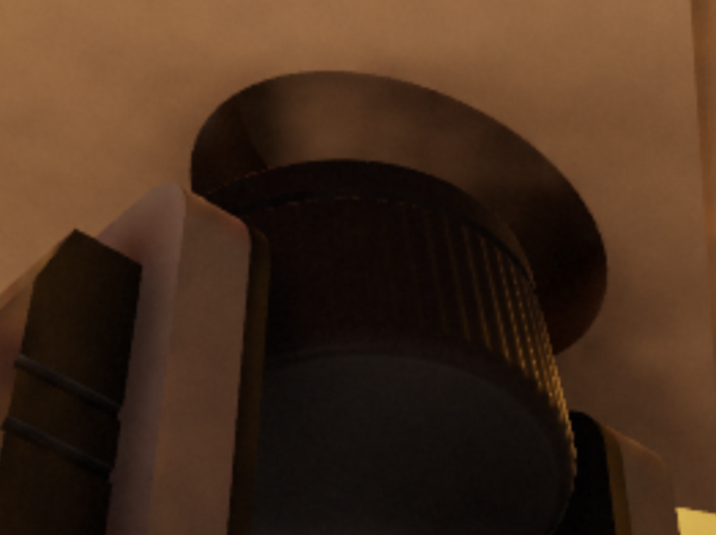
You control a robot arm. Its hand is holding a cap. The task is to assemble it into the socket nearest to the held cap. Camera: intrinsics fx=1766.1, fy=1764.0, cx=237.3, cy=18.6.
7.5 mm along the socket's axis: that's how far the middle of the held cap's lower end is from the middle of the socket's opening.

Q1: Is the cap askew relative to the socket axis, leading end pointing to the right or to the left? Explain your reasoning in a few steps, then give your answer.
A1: Leading end at (326, 315)
10 mm back along its center line: (339, 419)
If it were straight, that would be at (280, 425)
The difference has a component of 52.6 px to the right
At about 14.71 px/mm, that's 52.6 / 14.71 = 3.6 mm
Its back end leans asin(3.6 / 10) = 21° that way, so its leading end points to the left
So: Left
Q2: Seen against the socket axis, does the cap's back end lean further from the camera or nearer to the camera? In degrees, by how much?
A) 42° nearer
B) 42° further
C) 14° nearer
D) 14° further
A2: C
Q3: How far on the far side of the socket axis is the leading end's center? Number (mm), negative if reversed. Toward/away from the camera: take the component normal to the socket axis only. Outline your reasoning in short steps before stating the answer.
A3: Leading end at (326, 315), socket at (391, 232)
Gap along the axis ≈ 7.5 mm
Pushed straight in, it lands at (358, 240)
Its miss has a component of 19.4 px further from the camera
Scale that way ≈ 8.25 px/mm
Offset = 19.4 / 8.25 = 2.4 mm
So: 2.4
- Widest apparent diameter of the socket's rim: 439 px
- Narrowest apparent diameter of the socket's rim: 271 px
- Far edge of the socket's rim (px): (342, 347)
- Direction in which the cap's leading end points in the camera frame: [-0.05, -0.57, 0.82]
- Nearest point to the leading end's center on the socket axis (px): (359, 309)
